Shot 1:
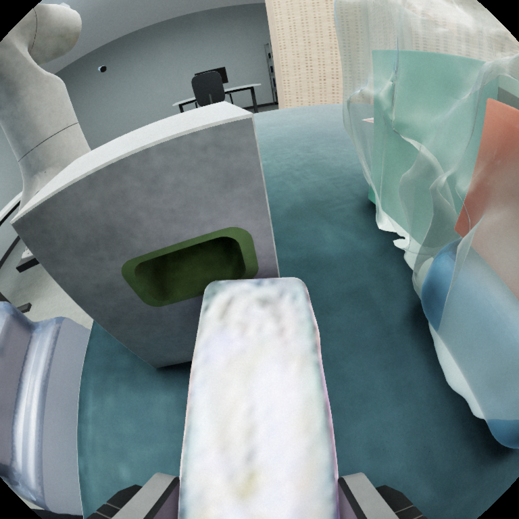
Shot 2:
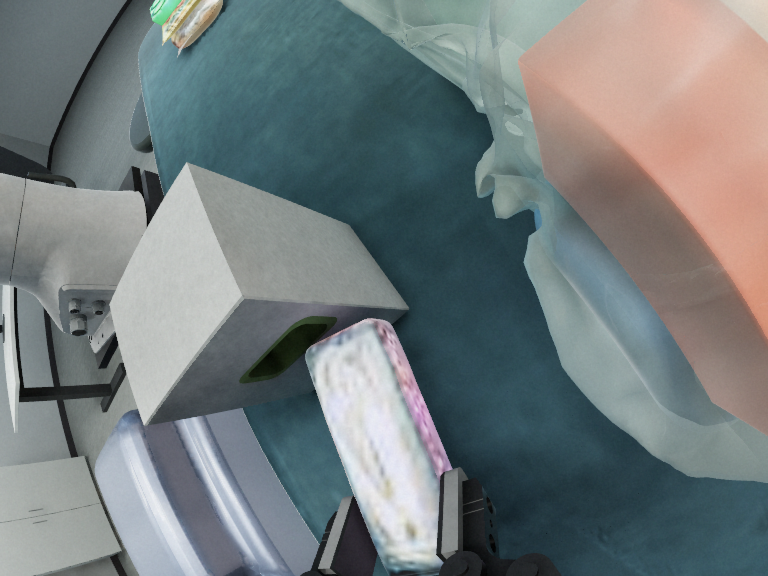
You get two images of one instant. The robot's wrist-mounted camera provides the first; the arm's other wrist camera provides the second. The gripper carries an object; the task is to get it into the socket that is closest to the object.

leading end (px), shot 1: (256, 290)
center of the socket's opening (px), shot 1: (190, 272)
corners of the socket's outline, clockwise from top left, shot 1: (128, 266), (235, 232), (248, 276), (156, 303)
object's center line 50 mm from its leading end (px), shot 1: (259, 437)
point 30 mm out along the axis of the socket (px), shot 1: (197, 351)
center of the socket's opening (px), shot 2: (287, 351)
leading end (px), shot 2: (345, 332)
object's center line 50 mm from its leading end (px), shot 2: (390, 451)
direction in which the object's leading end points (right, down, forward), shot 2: [-0.36, -0.89, 0.28]
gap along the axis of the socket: 5.4 mm
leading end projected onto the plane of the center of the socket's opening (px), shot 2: (338, 321)
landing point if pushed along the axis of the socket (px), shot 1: (253, 280)

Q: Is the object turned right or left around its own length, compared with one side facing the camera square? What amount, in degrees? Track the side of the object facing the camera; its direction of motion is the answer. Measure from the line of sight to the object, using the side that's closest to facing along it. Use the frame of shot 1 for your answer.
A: left, 2°

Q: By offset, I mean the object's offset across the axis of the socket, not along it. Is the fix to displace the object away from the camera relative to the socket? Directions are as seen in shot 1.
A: No

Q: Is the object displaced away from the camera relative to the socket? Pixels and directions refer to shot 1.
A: Yes

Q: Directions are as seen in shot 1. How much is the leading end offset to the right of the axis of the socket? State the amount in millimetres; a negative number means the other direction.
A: +21.7

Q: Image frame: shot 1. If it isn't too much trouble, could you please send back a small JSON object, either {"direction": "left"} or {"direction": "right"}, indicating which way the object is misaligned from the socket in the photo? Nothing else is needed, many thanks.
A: {"direction": "right"}

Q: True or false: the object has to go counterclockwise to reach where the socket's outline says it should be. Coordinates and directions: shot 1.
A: True.

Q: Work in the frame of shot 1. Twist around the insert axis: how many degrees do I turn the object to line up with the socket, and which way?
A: 7°, counterclockwise

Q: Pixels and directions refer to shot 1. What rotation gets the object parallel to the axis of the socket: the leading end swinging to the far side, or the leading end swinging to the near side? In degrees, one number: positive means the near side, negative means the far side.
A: -1

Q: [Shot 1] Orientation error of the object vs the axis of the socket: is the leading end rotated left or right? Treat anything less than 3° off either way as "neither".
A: right

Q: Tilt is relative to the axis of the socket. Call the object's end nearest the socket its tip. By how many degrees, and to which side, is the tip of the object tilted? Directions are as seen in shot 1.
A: 13° to the right
